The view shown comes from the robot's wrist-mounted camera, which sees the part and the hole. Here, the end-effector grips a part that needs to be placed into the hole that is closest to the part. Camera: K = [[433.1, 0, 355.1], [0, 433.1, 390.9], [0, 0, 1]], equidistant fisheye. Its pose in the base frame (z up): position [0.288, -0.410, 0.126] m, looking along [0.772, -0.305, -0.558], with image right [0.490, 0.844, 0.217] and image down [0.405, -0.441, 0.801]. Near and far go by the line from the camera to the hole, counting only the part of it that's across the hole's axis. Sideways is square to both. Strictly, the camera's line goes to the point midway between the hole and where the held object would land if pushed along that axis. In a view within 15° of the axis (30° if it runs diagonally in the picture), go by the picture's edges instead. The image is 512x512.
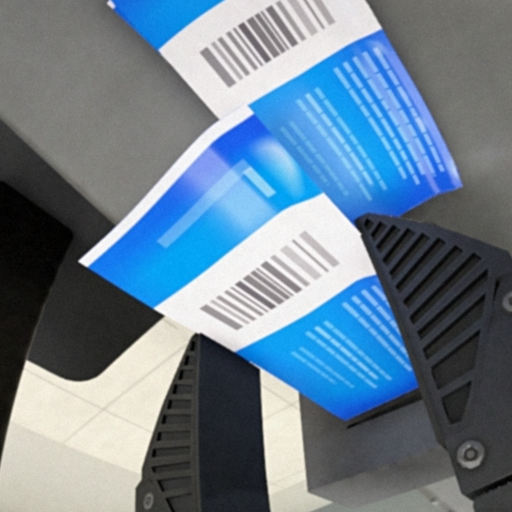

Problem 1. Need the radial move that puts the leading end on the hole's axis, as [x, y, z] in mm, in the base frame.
[0.0, -1.3, 1.0]
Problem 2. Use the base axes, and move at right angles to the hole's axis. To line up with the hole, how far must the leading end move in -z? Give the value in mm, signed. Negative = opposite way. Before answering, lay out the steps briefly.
Move down in the image ≈ 1.6 mm, along [0.00, -0.92, 0.38]
Move away from the camera ≈ -0.4 mm, along [0.00, -0.38, -0.92]
z: 1.6 × 0.38 + -0.4 × -0.92 = 1.0 mm
Answer: -1.0
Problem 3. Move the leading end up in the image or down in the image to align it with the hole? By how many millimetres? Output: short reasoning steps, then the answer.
Leading end at (403, 394), hole at (405, 401)
Gap along the axis ≈ 4.0 mm
Pushed straight in, it lands at (407, 398)
Its miss has a component of 3.9 px up in the image
Scale that way ≈ 2.4 px/mm
Offset = 3.9 / 2.4 = 1.6 mm
Answer: down, 1.6 mm
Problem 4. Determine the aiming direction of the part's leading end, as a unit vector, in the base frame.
[1.00, 0.03, -0.05]
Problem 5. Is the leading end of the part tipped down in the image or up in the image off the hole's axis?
up
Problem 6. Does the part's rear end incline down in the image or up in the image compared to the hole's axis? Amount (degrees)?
down, 3°
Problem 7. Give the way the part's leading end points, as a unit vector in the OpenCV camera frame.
[0.51, 0.35, 0.79]
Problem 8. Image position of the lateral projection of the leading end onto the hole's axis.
(401, 397)
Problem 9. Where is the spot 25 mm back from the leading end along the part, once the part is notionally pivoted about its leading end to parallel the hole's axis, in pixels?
(375, 366)
